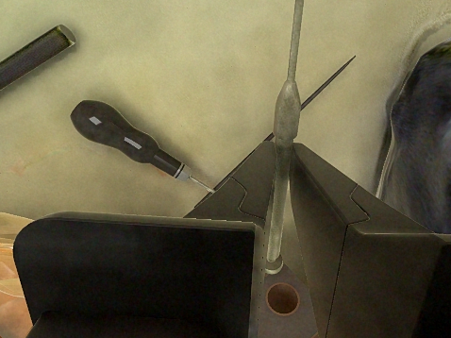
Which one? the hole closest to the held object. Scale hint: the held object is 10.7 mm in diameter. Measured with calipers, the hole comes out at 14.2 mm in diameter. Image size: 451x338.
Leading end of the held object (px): (270, 264)
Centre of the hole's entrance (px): (282, 298)
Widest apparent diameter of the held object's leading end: 24 px
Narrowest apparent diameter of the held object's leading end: 21 px
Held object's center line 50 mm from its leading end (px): (279, 178)
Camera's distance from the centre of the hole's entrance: 16.9 cm
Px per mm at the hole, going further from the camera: 2.1
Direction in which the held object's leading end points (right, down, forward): [-0.03, 0.90, 0.44]
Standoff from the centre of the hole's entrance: 0.0217 m
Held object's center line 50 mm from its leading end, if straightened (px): (269, 167)
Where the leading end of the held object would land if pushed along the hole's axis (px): (270, 299)
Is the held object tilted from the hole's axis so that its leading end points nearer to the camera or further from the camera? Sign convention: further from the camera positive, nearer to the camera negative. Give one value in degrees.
+7
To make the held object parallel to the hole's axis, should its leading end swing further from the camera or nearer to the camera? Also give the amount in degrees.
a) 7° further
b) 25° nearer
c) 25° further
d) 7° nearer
d
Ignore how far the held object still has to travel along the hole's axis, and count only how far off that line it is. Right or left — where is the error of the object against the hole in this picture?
Left
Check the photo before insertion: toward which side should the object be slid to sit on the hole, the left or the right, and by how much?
The right, 5.6 mm
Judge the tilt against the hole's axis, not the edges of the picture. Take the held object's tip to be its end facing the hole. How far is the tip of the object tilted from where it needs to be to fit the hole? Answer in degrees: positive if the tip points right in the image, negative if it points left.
-5°
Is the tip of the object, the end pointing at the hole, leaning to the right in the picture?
No
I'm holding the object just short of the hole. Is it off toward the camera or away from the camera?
It's off toward the camera.
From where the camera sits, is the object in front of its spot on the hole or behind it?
in front
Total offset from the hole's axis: 0.0057 m
